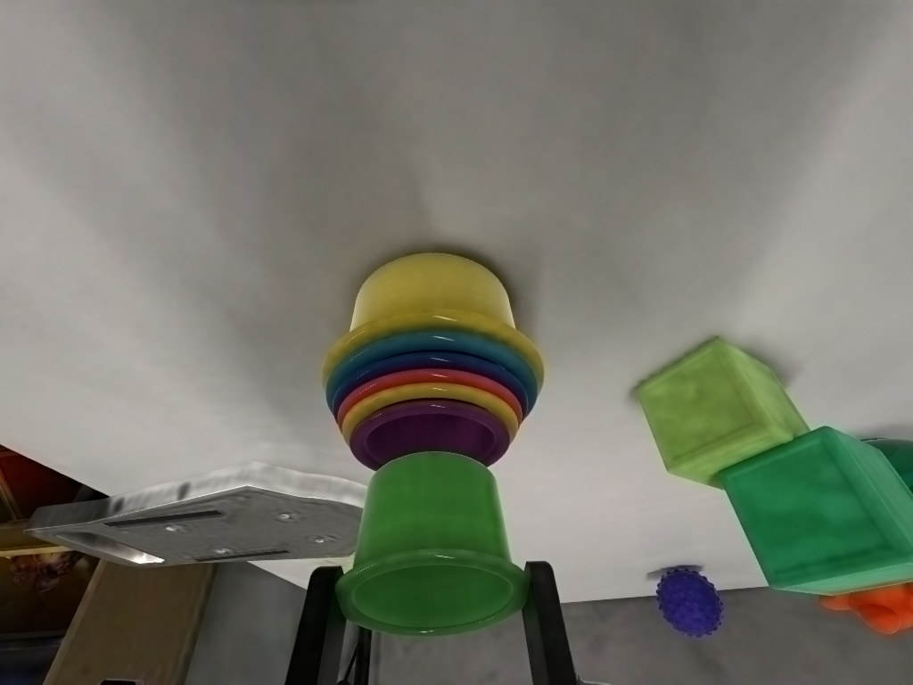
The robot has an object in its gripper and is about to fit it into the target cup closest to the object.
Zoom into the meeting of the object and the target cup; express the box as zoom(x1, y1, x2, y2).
zoom(290, 365, 610, 685)
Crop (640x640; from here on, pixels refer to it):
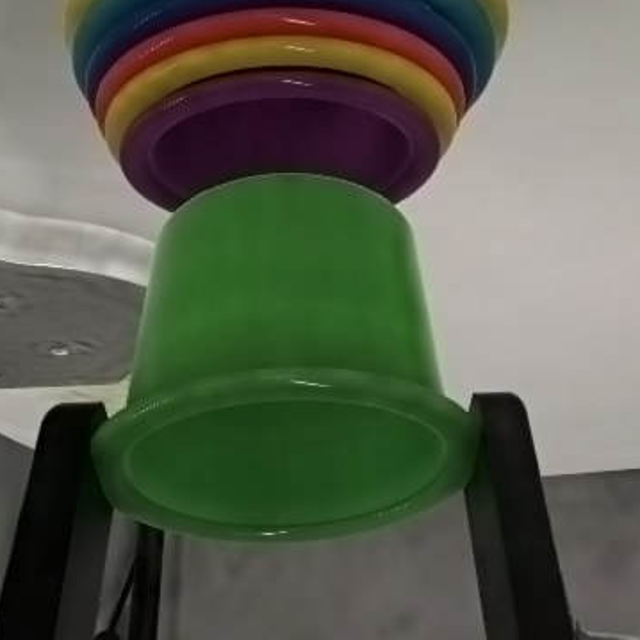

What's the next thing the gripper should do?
Swing the object's rear end 11 deg to the far side, pivoting on its leading end. Then push it straight in.

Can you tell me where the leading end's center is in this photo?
(286, 243)

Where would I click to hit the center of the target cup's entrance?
(282, 169)

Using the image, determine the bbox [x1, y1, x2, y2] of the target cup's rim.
[146, 101, 415, 224]

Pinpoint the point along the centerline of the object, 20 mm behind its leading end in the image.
(286, 357)

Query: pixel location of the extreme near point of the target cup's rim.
(281, 99)

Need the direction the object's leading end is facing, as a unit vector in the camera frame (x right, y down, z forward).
[-0.05, -0.62, 0.78]

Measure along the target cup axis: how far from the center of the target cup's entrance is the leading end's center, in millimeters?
14 mm

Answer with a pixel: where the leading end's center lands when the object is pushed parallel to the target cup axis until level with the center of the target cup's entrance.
(285, 169)

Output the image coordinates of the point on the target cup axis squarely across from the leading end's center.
(282, 243)
